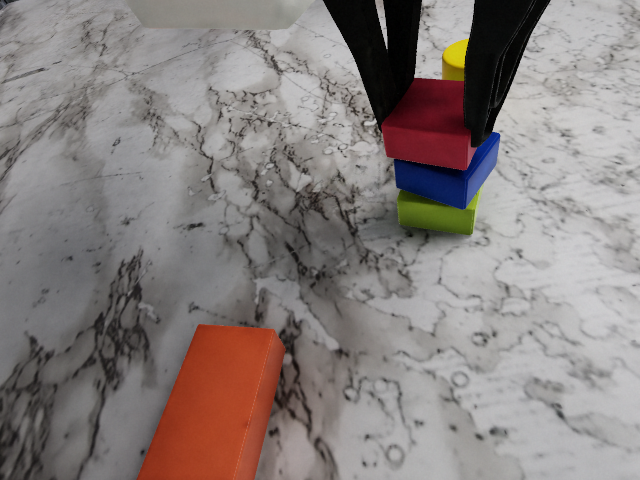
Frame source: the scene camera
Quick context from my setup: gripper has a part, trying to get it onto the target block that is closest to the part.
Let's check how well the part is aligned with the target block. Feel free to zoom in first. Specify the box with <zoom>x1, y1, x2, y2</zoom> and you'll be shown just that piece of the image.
<zoom>330, 40, 550, 260</zoom>
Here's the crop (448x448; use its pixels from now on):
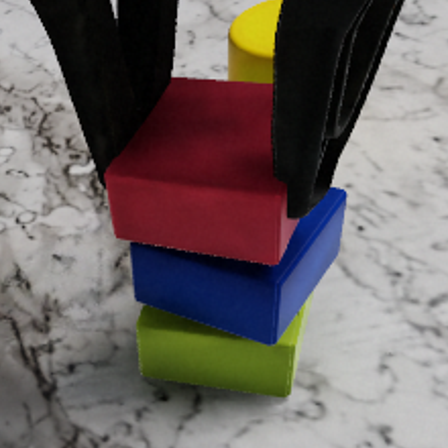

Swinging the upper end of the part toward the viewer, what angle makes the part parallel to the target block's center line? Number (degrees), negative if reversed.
-3

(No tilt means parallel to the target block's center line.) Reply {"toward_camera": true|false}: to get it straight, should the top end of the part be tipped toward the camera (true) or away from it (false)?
{"toward_camera": false}

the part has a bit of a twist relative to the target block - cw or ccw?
ccw

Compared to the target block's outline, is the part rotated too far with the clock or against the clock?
against

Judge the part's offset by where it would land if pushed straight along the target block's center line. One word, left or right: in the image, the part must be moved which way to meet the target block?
right

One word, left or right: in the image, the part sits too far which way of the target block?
left

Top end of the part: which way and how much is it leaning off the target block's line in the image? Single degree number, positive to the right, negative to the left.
-2°

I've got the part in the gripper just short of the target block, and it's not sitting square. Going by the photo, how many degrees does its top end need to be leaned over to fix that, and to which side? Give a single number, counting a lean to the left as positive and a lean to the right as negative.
-2°

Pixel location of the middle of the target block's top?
(237,215)

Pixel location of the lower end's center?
(220,199)

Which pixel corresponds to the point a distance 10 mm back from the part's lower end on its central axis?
(218,155)

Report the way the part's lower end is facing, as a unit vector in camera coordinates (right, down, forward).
[0.25, 0.60, 0.76]

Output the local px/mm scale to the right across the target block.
5.6

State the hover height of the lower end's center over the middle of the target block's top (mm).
3

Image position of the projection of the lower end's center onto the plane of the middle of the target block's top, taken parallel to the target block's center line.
(219,212)
